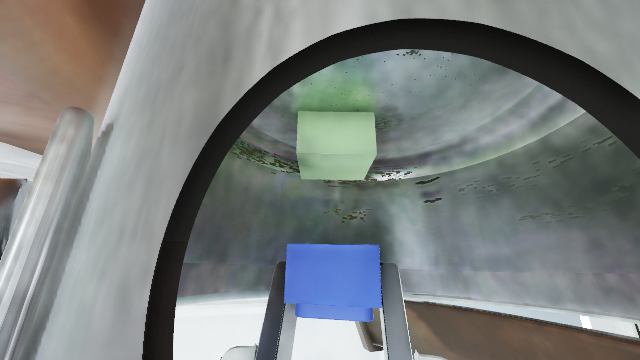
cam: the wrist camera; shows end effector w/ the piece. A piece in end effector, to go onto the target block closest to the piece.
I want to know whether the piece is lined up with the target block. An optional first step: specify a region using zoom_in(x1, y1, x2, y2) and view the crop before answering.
zoom_in(220, 80, 500, 360)
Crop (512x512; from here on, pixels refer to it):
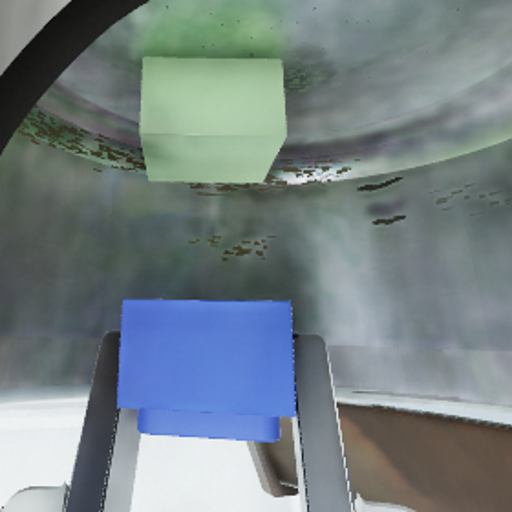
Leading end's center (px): (213, 303)
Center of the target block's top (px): (209, 162)
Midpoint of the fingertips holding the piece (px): (213, 348)
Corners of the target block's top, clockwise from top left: (138, 133), (288, 135), (262, 184), (147, 183)
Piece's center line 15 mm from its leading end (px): (213, 377)
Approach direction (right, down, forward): [0.01, -0.94, 0.33]
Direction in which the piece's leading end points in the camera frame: [0.02, -0.96, 0.28]
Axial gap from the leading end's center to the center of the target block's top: 33.6 mm
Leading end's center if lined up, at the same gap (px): (210, 303)
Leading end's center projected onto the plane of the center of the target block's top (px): (211, 159)
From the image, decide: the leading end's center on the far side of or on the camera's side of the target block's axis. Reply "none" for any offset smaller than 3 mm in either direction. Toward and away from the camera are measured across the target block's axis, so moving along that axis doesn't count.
none
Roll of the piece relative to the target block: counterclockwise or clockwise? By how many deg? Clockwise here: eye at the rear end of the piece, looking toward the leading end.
10.8 deg counterclockwise
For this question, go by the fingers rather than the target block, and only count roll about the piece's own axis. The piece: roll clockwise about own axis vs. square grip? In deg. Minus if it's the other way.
-1.8
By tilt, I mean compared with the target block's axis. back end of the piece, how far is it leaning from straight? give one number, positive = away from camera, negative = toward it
+3.3°
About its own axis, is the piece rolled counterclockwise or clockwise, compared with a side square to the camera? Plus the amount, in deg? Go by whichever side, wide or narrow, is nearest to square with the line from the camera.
6.6 deg counterclockwise
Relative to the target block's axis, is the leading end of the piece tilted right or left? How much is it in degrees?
0.9 deg right
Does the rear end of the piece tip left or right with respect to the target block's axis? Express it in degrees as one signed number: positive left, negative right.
+0.9
